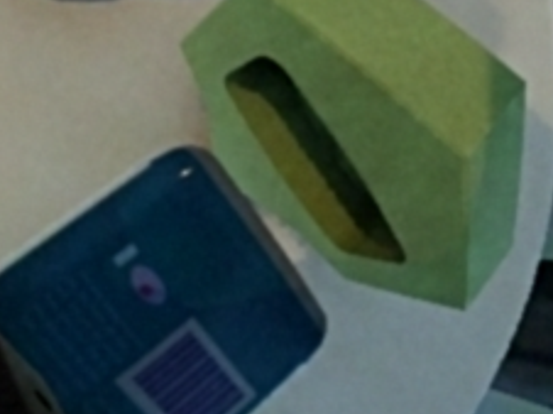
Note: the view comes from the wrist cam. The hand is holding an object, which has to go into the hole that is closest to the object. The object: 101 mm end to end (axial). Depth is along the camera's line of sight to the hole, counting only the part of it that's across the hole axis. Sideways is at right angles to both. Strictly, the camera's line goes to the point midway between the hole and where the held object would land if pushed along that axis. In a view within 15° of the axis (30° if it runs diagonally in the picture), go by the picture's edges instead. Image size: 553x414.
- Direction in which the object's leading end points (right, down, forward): [0.72, -0.52, 0.46]
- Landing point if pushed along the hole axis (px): (321, 172)
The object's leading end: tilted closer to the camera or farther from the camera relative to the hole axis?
Farther
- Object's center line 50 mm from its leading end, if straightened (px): (85, 370)
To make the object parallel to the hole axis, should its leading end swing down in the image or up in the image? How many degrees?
0°
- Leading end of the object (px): (248, 237)
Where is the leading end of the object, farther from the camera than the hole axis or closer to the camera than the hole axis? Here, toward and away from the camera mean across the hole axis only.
Closer
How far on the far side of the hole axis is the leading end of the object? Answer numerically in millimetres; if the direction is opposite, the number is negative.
-3.4
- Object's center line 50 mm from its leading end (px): (83, 371)
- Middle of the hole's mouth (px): (310, 168)
